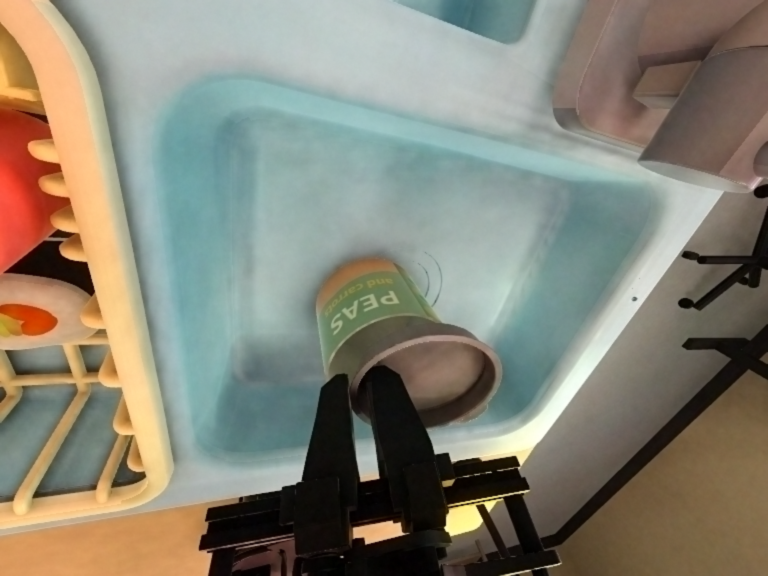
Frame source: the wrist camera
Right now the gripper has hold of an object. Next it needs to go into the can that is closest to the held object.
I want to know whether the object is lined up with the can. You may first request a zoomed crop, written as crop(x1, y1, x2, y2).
crop(270, 170, 590, 490)
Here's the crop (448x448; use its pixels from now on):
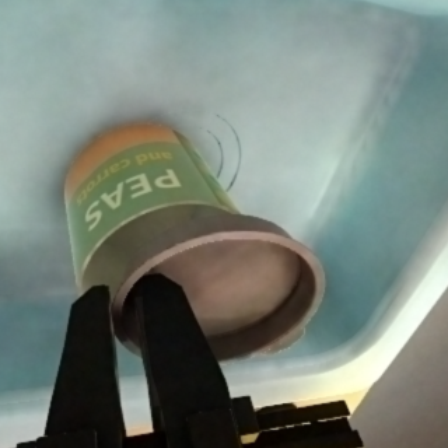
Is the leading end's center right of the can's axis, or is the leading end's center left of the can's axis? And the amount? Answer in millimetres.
11.5 mm right
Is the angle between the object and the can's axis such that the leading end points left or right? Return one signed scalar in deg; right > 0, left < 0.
8
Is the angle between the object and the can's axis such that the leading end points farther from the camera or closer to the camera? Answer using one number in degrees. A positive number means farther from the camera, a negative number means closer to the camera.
-1
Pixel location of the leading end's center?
(211, 282)
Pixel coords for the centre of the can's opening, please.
(171, 276)
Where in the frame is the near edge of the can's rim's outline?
(141, 214)
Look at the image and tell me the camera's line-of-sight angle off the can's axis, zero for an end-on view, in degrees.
49
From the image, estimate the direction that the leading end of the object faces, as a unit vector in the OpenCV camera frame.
[-0.13, -0.58, 0.80]
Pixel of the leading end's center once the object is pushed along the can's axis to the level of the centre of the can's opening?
(203, 265)
